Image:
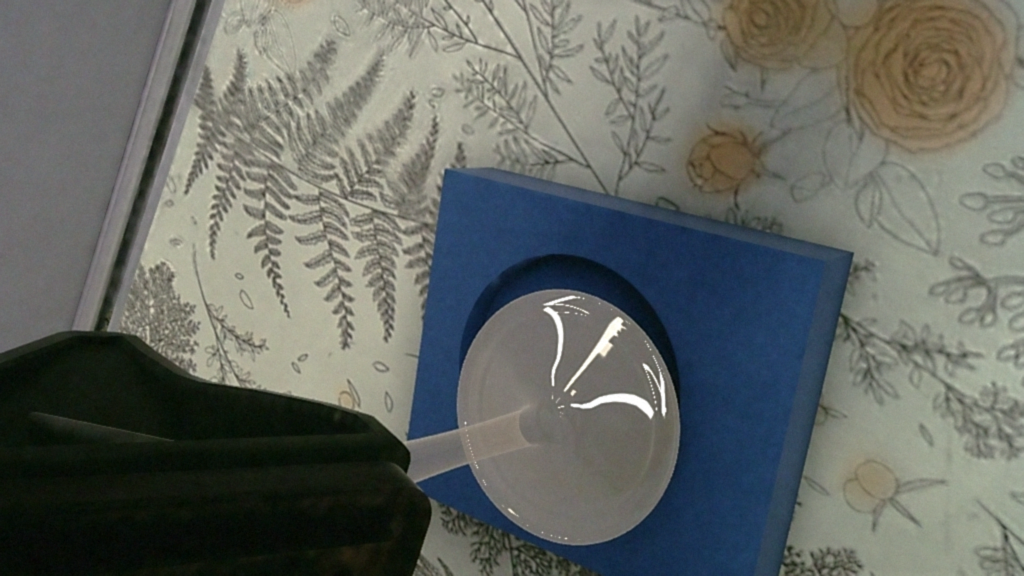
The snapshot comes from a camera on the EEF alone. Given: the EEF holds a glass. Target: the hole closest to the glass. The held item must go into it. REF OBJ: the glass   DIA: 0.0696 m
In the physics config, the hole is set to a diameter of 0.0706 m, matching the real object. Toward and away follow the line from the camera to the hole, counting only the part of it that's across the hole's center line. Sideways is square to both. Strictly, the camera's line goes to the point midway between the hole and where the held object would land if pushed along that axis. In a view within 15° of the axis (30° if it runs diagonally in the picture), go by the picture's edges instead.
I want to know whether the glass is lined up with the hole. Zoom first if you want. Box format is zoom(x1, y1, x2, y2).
zoom(280, 56, 800, 576)
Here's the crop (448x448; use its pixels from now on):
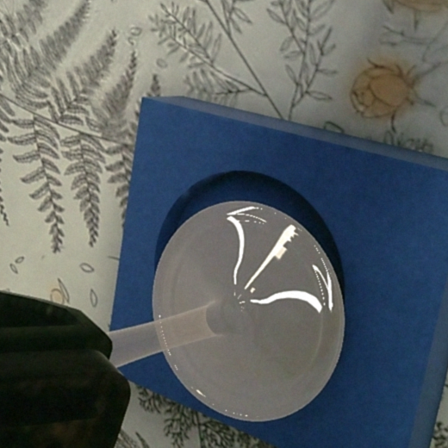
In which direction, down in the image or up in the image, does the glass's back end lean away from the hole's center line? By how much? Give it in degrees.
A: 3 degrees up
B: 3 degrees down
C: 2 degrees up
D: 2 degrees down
A
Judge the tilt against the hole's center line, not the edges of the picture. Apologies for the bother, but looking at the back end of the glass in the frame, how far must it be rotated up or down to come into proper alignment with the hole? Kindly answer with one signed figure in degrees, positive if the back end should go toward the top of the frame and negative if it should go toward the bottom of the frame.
-3°
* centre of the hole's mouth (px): (243, 279)
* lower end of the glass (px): (244, 310)
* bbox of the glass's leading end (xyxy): [156, 201, 345, 419]
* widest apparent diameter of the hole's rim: 221 px
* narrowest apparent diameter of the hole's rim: 185 px
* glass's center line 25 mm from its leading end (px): (201, 323)
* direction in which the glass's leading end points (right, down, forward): [0.55, -0.05, 0.83]
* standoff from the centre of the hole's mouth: 3.5 mm
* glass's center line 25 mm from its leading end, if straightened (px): (202, 328)
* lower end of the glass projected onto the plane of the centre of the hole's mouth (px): (250, 308)
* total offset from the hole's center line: 9.3 mm
